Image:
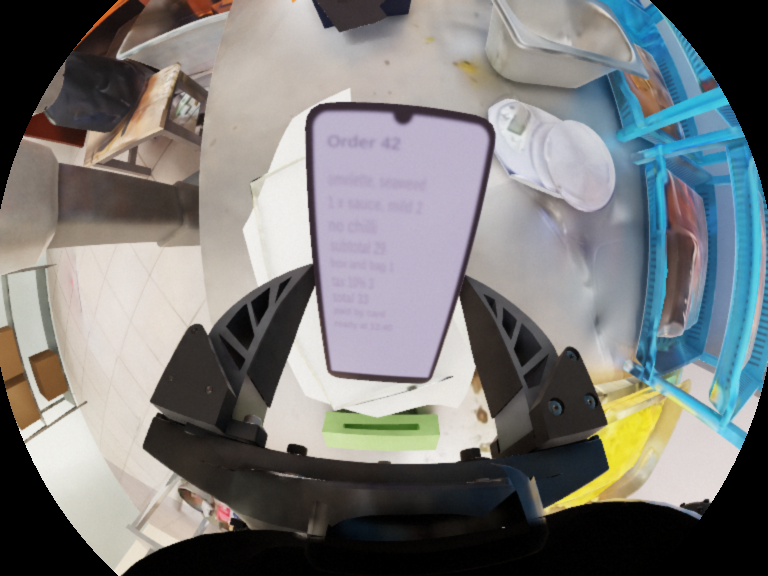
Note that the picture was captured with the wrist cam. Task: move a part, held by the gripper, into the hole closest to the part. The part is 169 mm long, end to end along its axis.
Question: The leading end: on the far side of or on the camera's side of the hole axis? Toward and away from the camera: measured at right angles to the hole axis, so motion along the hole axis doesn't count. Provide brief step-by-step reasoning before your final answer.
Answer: Leading end at (378, 379), hole at (381, 426)
Gap along the axis ≈ 87.5 mm
Pushed straight in, it lands at (380, 438)
Its miss has a component of 11.5 px towards the camera
Scale that way ≈ 0.85 px/mm
Offset = 11.5 / 0.85 = 13.5 mm
Answer: Camera's side
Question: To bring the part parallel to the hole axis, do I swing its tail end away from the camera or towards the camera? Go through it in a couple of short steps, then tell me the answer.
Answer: If it were straight, the part would be seen about 42° from end-on
It's seen about 33° from end-on
Its tail end leans 42 - 33 = 9° towards the camera, so its leading end points away from the camera
Answer: Away
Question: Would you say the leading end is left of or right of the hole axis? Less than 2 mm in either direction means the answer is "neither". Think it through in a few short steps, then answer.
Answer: Leading end at (378, 379), hole at (381, 426)
Gap along the axis ≈ 87.5 mm
Pushed straight in, it lands at (380, 438)
Its miss has a component of 1.0 px left
Scale that way ≈ 1.04 px/mm
Offset = 1.0 / 1.04 = 1.0 mm
Answer: neither
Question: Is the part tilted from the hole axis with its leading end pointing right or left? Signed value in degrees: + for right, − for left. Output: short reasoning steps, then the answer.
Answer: Leading end at (378, 379)
50 mm back along its center line: (383, 332)
If it were straight, that would be at (377, 323)
The difference has a component of 5.3 px right
At about 1.68 px/mm, that's 5.3 / 1.68 = 3.2 mm
Its tail end leans asin(3.2 / 50) = 4° that way, so its leading end points left
Answer: -4
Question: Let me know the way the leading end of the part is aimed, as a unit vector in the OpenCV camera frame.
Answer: [-0.06, 0.79, 0.61]
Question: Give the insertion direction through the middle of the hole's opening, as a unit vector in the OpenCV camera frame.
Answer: [0.00, 0.88, 0.48]
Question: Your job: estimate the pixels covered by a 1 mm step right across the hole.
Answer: 1.0
